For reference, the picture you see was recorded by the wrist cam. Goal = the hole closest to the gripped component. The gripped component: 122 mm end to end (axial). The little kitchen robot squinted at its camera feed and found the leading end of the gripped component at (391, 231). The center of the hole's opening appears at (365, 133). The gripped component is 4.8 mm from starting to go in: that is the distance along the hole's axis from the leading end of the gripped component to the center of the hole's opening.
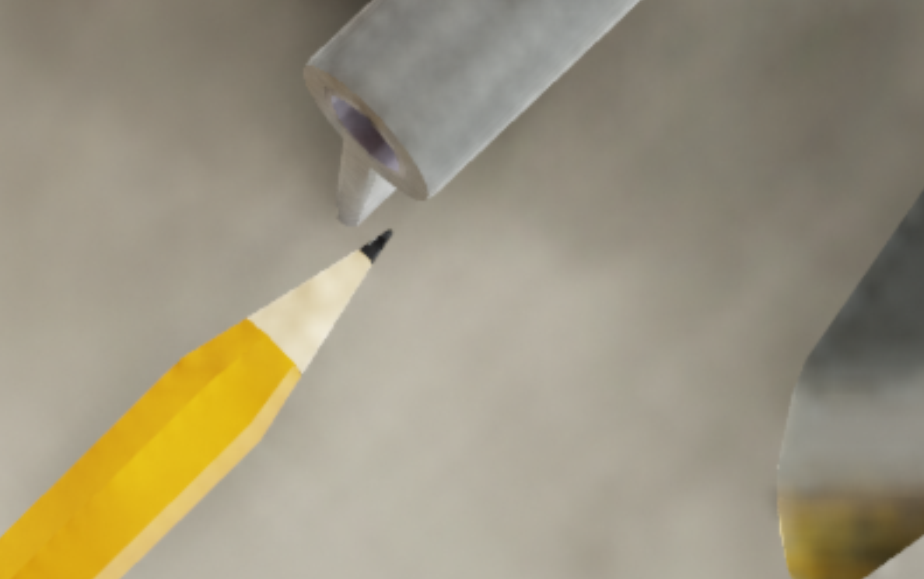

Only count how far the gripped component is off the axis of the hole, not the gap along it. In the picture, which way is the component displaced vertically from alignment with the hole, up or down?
Down
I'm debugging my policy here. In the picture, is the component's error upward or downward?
Downward
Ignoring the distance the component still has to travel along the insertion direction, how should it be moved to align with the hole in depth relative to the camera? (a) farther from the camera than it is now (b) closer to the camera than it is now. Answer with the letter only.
a
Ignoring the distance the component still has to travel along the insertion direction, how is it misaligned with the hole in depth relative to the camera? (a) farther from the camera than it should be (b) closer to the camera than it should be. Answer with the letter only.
b
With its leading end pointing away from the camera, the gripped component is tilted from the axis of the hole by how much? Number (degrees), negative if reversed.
-1
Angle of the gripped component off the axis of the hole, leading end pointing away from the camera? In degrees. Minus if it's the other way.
-1
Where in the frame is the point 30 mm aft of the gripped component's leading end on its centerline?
(73, 545)
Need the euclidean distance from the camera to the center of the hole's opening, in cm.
14.6 cm
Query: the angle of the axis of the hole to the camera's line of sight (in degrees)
77°
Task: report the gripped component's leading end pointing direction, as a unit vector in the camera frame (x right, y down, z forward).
[0.71, -0.70, -0.04]
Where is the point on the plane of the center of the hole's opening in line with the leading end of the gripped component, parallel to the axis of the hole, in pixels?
(443, 181)
